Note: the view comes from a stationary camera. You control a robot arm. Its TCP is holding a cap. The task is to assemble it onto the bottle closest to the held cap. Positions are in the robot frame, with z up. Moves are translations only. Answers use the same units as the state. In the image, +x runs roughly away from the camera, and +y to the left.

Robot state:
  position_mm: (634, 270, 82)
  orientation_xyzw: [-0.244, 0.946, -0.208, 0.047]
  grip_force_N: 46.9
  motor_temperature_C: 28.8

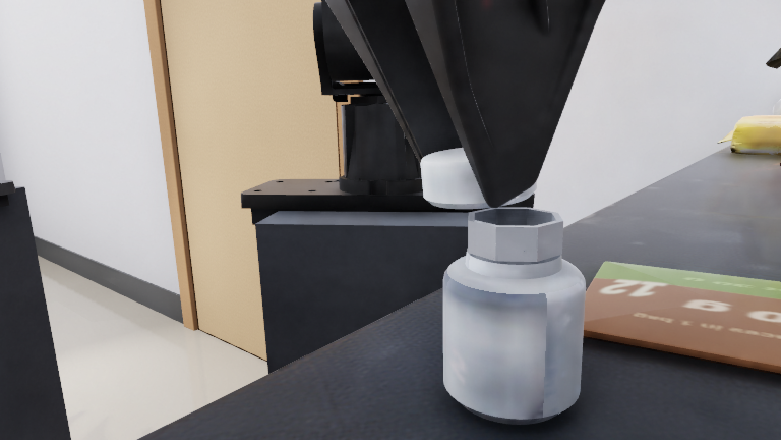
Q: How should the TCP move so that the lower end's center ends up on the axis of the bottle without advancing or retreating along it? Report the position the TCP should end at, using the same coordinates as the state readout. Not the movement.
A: (625, 262, 82)
